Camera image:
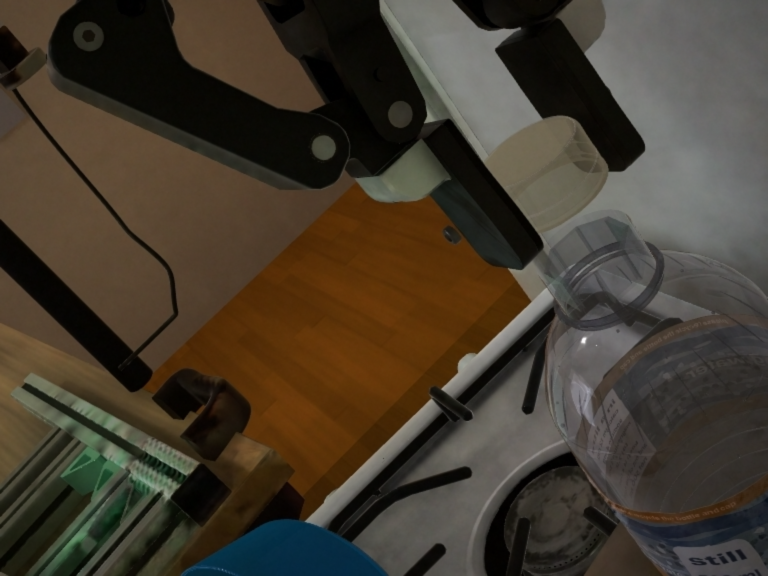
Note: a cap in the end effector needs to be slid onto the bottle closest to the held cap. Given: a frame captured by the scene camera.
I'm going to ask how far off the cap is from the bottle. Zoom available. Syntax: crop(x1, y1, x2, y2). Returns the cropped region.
crop(450, 130, 680, 360)
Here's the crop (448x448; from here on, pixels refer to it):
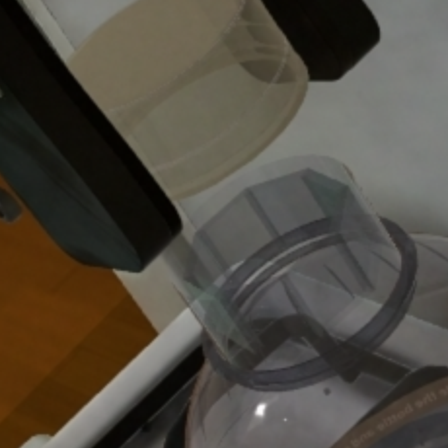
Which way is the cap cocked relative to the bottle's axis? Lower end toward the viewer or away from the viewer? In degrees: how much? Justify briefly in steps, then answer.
If it were straight, the cap would be seen about 61° from end-on
It's seen about 63° from end-on
Its tail end leans 63 - 61 = 2° away from the viewer, so its lower end points toward the viewer
So: Toward, 2°
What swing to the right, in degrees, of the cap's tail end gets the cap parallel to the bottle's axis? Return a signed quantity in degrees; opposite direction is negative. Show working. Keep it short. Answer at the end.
Lower end at (202, 128)
10 mm back along its center line: (160, 64)
If it were straight, that would be at (161, 65)
The difference has a component of 0.2 px to the left
At about 8.8 px/mm, that's 0.2 / 8.8 = 0.0 mm
Its tail end leans asin(0.0 / 10) = 0° that way
So: 0
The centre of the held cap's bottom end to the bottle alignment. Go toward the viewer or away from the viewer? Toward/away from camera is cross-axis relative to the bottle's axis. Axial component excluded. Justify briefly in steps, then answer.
Lower end at (202, 128), bottle at (263, 232)
Gap along the axis ≈ 13.8 mm
Pushed straight on, it lands at (257, 212)
Its miss has a component of 21.0 px away from the viewer
Scale that way ≈ 4.42 px/mm
Offset = 21.0 / 4.42 = 4.8 mm
So: Toward
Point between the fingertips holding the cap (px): (227, 155)
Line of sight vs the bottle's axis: 58°
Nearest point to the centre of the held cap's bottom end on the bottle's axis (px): (208, 148)
